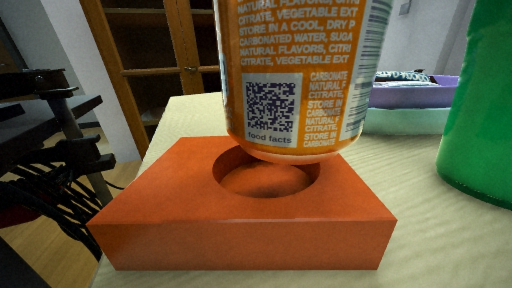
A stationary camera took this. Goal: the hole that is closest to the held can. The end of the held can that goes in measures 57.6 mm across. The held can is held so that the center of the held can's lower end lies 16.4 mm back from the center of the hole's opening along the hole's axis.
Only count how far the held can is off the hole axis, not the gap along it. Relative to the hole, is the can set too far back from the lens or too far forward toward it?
Too far forward toward the lens, 7 mm.

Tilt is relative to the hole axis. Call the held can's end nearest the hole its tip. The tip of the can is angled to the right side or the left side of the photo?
It is angled to the left side.

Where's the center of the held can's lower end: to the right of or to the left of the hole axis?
Right

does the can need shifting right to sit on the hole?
no
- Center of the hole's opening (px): [265, 161]
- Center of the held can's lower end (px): [287, 139]
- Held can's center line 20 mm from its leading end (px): [290, 97]
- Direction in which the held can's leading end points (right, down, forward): [0.02, 0.91, 0.42]
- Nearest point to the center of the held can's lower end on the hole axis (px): [264, 134]
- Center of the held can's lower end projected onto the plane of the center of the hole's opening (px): [286, 168]
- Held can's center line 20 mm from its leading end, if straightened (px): [289, 97]
